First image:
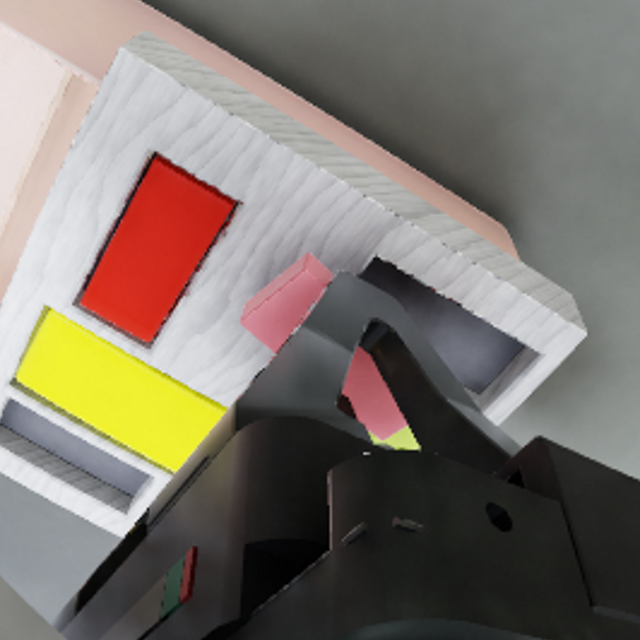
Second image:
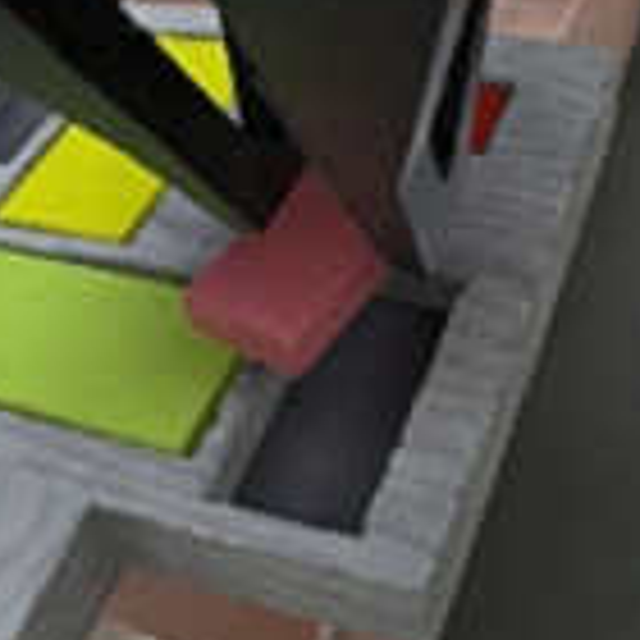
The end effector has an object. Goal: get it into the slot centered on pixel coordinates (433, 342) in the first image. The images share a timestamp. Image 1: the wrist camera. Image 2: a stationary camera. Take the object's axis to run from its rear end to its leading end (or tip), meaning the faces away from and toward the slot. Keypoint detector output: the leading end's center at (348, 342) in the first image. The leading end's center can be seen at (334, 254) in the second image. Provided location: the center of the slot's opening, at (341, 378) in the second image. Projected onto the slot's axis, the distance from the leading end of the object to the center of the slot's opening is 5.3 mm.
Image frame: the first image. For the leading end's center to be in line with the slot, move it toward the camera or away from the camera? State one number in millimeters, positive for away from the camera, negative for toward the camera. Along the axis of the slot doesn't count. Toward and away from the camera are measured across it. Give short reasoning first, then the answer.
The first image: leading end at (348, 342), slot at (433, 342)
The second image: leading end at (334, 254), slot at (341, 378)
Let g be the gap along the axis, d the offset away from the first image's camera, and s the offset to the right in the first image
s ≈ -18.3 mm
In the first image it looks -1.7 mm out along the axis: 0.58 g + 0.81 d + 0.08 s = -1.7
In the second image it looks 2.5 mm across the axis (right is positive): -1.0 d + 0.09 s = 2.5
Solving: g = 5.4 mm, d = -4.1 mm
=> +4.1
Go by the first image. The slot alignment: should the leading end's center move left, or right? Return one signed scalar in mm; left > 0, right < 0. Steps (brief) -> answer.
Leading end at (348, 342), slot at (433, 342)
Gap along the axis ≈ 5.3 mm
Pushed straight in, it lands at (349, 328)
Its miss has a component of 83.8 px left
Scale that way ≈ 4.59 px/mm
Offset = 83.8 / 4.59 = 18.3 mm
=> -18.3
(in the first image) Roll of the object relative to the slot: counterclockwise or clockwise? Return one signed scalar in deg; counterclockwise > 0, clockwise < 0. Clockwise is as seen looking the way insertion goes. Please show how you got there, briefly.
Across its leading end, its midline runs from (275, 277) to (414, 400)
Matched to the slot, that would run from (260, 293) to (430, 386)
So it's rolled about 14° clockwise
=> -14
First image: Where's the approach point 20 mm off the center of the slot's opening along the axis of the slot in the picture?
(438, 401)
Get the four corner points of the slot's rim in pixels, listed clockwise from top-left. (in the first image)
(374, 254), (543, 355), (482, 417), (317, 328)
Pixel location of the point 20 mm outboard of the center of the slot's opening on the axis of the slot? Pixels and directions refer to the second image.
(320, 273)
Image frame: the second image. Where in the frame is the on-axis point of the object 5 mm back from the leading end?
(329, 229)
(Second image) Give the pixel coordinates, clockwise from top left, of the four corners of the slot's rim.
(328, 250), (468, 275), (359, 538), (198, 496)
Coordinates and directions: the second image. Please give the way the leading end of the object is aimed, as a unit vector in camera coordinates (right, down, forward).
[0.09, 0.61, 0.79]
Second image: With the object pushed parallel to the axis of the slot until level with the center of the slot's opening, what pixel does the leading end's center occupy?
(339, 281)
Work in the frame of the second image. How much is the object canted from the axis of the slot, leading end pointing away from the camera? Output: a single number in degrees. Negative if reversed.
0
